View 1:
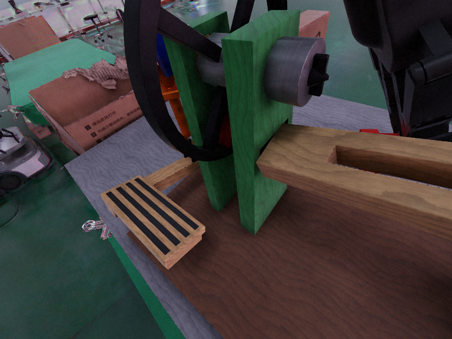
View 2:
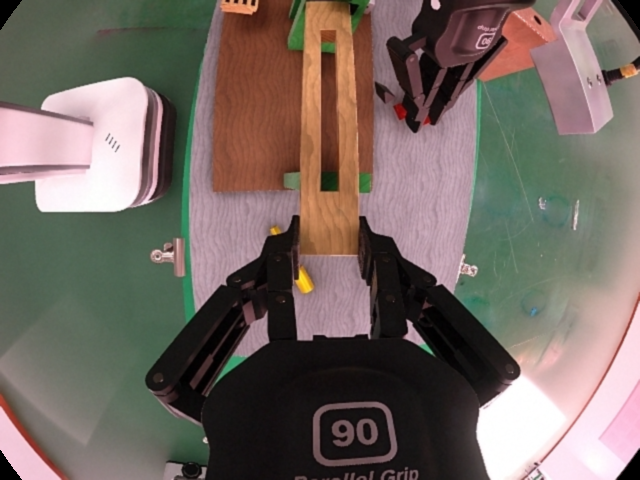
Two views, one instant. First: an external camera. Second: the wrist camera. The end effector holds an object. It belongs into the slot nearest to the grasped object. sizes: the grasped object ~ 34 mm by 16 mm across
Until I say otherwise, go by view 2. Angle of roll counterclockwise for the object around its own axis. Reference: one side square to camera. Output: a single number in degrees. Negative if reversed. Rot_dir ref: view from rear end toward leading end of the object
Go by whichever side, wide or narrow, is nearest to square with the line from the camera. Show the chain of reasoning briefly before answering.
Across its leading end, its midline runs from (306, 7) to (348, 7)
Square to the camera, that would run from (306, 8) to (348, 7)
So it's rolled about 1° clockwise
So: -1

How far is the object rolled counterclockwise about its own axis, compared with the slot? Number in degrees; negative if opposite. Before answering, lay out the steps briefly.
Across its leading end, its midline runs from (306, 7) to (348, 7)
Matched to the slot, that would run from (306, 4) to (347, 10)
So it's rolled about 12° counterclockwise
So: 12

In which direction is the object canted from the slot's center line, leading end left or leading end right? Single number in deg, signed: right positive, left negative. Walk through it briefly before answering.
Leading end at (327, 7)
50 mm back along its center line: (328, 48)
If it were straight, that would be at (327, 56)
The difference has a component of 1.3 px right
At about 1.36 px/mm, that's 1.3 / 1.36 = 1.0 mm
Its rear end leans asin(1.0 / 50) = 1° that way, so its leading end points left
So: -1

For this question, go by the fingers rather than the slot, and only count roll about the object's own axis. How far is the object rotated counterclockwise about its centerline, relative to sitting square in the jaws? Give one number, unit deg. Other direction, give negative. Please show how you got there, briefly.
Across its leading end, its midline runs from (306, 7) to (348, 7)
Square in the fingers, that would run from (306, 7) to (348, 8)
So it's rolled about 2° counterclockwise
So: 2

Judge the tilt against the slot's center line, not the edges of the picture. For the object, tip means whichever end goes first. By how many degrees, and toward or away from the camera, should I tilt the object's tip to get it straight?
13 degrees, toward the camera.

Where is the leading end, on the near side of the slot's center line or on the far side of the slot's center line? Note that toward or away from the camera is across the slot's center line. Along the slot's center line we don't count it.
near side

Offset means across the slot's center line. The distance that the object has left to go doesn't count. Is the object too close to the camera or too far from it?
Too close

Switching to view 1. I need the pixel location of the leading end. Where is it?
(272, 149)

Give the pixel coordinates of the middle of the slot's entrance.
(274, 143)

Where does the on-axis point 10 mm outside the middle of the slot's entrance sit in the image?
(288, 148)

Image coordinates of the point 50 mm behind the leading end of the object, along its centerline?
(361, 169)

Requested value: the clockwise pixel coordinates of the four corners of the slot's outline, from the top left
(288, 118), (286, 137), (261, 168), (260, 149)

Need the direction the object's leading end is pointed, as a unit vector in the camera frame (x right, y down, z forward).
[-0.70, -0.26, 0.66]

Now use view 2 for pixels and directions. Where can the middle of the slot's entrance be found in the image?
(335, 7)

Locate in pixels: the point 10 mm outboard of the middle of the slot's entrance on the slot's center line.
(335, 15)

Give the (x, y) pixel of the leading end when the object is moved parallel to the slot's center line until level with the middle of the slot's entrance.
(327, 5)

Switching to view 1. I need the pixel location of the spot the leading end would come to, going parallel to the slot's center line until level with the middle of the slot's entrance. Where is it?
(269, 148)

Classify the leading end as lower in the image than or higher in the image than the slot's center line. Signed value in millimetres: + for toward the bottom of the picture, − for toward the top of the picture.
4.5

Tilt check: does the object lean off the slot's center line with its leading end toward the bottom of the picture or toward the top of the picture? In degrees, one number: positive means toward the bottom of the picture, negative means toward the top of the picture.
7

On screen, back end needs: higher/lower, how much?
Lower, 7°
